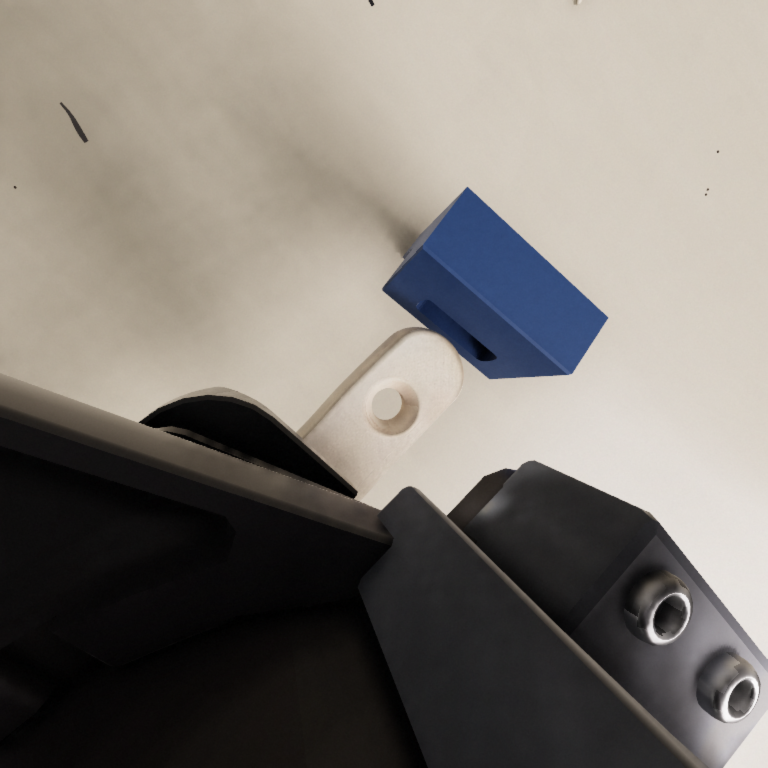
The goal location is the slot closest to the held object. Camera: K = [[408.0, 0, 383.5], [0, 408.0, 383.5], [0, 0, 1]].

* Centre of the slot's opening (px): (455, 332)
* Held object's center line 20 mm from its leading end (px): (395, 395)
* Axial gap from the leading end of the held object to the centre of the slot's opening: 3.1 mm
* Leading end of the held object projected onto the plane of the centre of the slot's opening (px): (453, 334)
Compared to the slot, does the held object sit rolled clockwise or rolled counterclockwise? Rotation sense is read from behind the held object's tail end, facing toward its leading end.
Clockwise
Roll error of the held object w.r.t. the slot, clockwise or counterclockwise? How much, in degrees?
8 degrees clockwise
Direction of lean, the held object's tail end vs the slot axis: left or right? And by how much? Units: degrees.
9 degrees left
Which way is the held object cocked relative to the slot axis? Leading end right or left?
Right
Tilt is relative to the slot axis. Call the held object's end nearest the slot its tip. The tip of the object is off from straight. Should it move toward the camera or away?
away
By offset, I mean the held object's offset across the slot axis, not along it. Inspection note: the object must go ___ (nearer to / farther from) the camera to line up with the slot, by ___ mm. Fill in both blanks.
Nearer to, 2.2 mm
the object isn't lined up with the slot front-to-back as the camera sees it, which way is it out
back, away from the camera
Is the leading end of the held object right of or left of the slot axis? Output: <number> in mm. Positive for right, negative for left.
0.0
